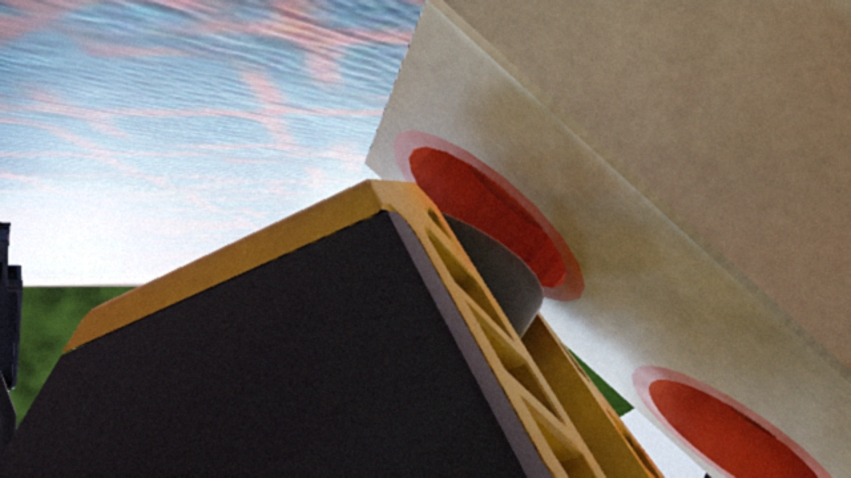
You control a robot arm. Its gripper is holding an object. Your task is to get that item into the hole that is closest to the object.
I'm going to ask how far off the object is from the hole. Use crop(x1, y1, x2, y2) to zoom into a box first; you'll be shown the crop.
crop(370, 30, 700, 360)
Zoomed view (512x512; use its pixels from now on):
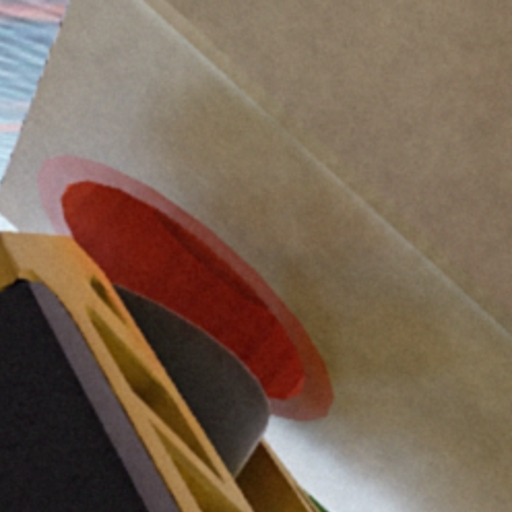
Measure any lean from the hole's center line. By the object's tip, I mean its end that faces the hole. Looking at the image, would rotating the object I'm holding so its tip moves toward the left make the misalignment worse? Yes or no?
Yes
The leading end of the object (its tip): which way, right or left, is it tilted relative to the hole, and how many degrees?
Left, 12°
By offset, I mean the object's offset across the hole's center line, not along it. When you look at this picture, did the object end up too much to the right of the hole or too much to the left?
right
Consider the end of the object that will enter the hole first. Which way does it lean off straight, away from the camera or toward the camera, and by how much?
Away from the camera, 3°
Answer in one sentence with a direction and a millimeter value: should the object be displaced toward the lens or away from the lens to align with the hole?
It should be displaced 2.7 mm toward the lens.
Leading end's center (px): (143, 347)
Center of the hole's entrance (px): (178, 294)
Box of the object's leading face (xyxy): [16, 263, 276, 423]
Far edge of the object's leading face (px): (116, 379)
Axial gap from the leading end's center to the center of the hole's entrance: 4.9 mm
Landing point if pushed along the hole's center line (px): (178, 307)
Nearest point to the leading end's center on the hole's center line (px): (142, 334)
